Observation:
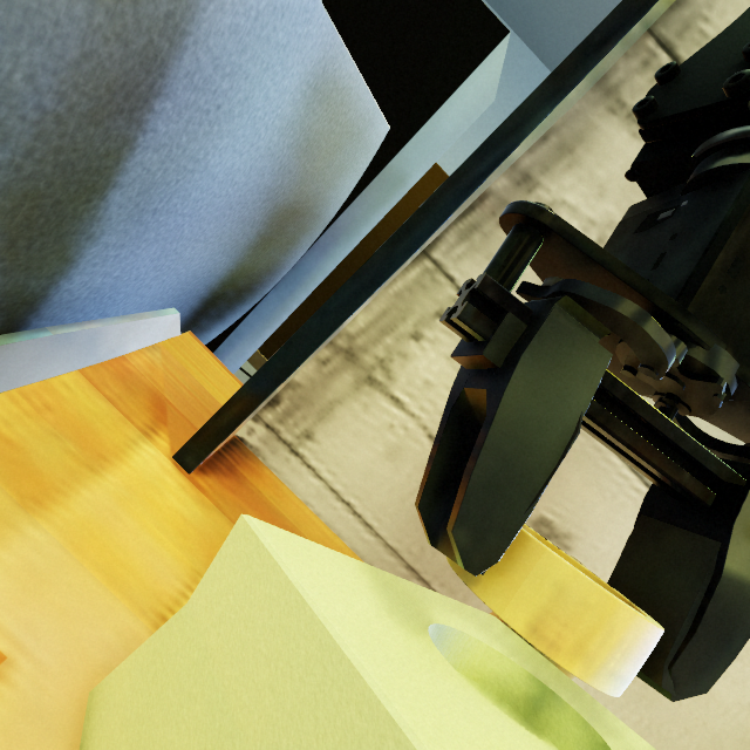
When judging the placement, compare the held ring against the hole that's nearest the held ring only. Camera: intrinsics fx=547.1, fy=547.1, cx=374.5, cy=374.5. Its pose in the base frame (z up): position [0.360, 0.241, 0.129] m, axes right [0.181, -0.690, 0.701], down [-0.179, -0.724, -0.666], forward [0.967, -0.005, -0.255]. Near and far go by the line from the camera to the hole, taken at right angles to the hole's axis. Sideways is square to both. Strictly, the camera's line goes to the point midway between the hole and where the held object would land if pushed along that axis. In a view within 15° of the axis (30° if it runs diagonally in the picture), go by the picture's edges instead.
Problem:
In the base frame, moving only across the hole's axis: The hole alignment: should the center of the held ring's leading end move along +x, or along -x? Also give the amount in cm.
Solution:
+x, 0.10 cm
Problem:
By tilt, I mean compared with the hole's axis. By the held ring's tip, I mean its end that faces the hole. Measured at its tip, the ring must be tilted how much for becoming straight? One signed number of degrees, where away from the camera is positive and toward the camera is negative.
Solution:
-2°
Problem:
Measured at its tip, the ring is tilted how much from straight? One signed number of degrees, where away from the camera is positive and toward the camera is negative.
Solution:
+2°
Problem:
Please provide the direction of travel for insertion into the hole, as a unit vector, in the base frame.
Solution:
[-0.34, -0.27, -0.90]
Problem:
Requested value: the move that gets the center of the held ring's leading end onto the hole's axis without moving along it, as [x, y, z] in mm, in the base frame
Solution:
[1.0, -5.1, 1.1]
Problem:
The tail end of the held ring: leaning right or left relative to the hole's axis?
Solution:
Right
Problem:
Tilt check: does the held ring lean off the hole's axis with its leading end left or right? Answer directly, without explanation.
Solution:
Left
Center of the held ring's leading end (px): [527, 617]
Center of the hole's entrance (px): [517, 688]
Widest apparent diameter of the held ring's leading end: 225 px
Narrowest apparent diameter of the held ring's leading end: 31 px
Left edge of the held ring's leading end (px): [448, 553]
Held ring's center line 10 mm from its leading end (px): [554, 577]
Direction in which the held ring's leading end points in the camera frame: [-0.58, 0.82, -0.03]
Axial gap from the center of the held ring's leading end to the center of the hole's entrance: 1.33 cm
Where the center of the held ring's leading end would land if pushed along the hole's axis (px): [495, 676]
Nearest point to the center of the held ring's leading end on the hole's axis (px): [548, 629]
